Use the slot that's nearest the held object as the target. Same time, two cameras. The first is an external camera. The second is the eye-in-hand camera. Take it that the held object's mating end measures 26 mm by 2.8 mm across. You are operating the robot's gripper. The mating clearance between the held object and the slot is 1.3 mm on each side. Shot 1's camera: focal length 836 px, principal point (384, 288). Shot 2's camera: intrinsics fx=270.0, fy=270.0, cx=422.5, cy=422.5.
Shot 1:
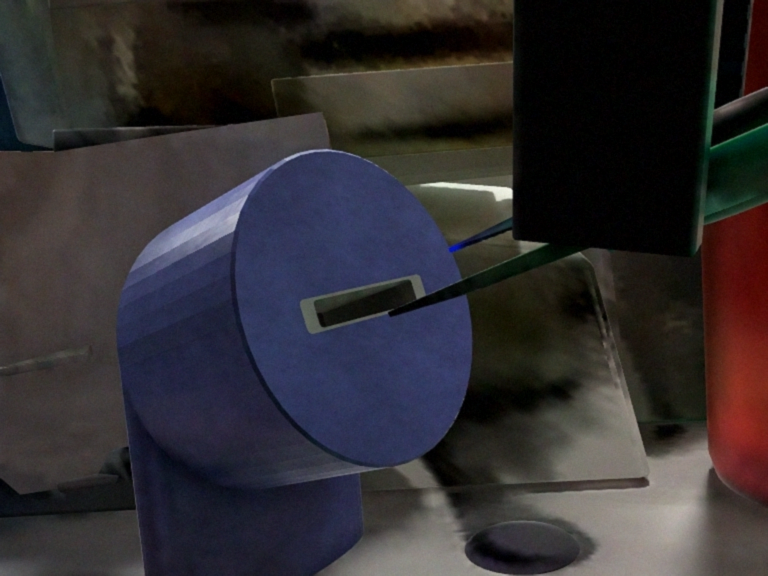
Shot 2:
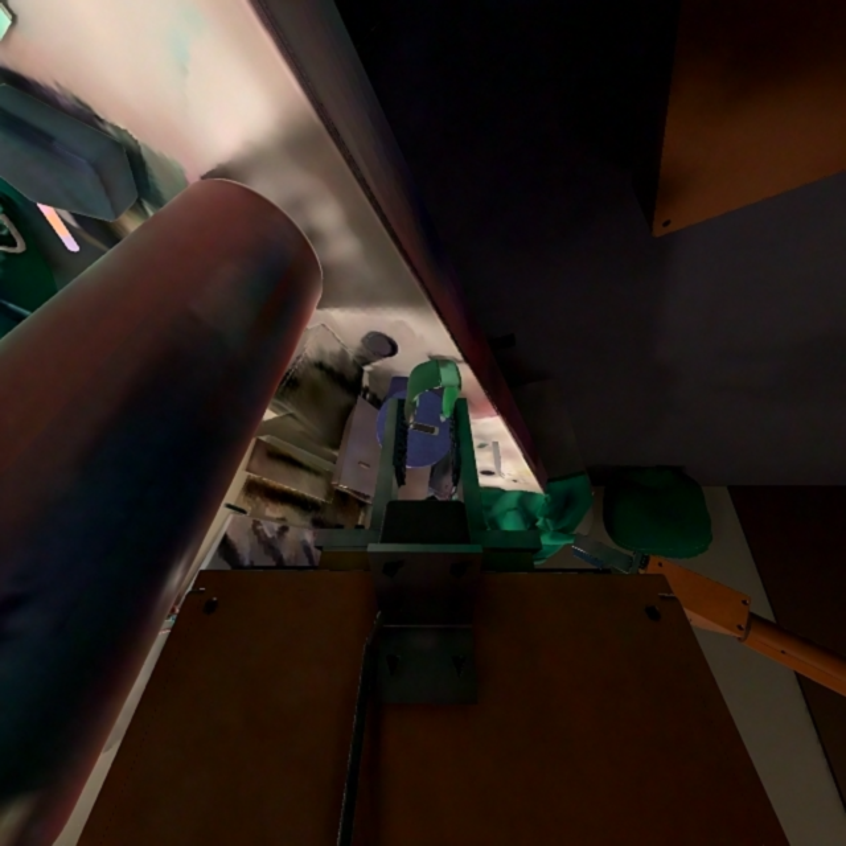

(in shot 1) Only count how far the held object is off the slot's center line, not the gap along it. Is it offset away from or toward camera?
Toward
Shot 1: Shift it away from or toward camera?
Away
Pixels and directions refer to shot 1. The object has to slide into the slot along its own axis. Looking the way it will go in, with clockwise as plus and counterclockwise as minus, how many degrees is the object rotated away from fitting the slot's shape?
-21°
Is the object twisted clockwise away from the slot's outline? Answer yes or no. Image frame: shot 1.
No
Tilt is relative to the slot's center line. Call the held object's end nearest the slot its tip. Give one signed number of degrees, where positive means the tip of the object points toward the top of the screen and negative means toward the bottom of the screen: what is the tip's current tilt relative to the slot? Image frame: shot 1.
-2
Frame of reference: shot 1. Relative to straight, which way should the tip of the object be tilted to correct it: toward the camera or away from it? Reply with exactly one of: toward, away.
away
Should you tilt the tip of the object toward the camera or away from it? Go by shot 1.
away
